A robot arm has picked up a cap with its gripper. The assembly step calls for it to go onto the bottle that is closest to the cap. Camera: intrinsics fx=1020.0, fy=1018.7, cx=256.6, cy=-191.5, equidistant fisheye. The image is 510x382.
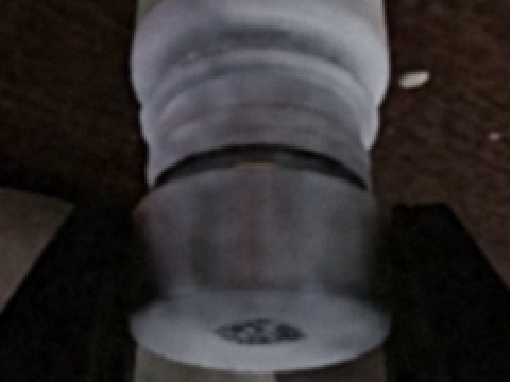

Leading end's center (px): (260, 226)
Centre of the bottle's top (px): (258, 211)
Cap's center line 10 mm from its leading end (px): (260, 317)
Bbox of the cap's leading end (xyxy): [131, 165, 389, 274]
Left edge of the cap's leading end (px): (132, 223)
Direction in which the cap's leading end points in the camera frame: [0.00, -0.65, 0.76]
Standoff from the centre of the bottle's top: 2.0 mm
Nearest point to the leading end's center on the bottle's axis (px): (258, 227)
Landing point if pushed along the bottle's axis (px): (260, 209)
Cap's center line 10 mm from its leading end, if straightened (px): (259, 313)

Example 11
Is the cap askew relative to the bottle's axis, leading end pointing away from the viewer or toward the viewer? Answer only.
Toward

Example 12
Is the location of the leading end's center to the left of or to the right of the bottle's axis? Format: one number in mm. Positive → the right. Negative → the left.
0.2
